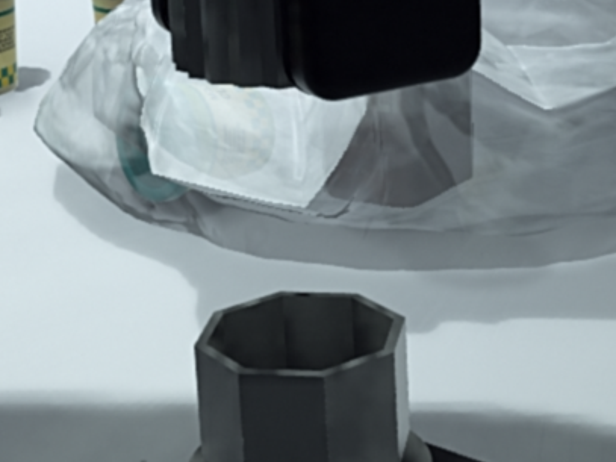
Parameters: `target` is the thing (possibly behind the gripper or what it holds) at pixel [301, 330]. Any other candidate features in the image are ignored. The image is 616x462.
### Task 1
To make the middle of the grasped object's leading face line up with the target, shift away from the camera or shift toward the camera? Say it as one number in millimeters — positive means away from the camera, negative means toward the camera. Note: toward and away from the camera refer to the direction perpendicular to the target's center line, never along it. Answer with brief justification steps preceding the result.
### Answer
Lower end at [311, 52], target at [301, 330]
Gap along the axis ≈ 38.6 mm
Pushed straight on, it lands at [327, 354]
Its miss has a component of 25.5 px toward the camera
Scale that way ≈ 3.3 px/mm
Offset = 25.5 / 3.3 = 7.7 mm
=> 7.7
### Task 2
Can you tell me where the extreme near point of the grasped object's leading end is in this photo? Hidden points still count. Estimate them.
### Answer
[314, 88]
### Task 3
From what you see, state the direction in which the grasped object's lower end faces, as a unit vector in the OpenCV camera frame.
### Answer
[0.06, 0.97, 0.23]
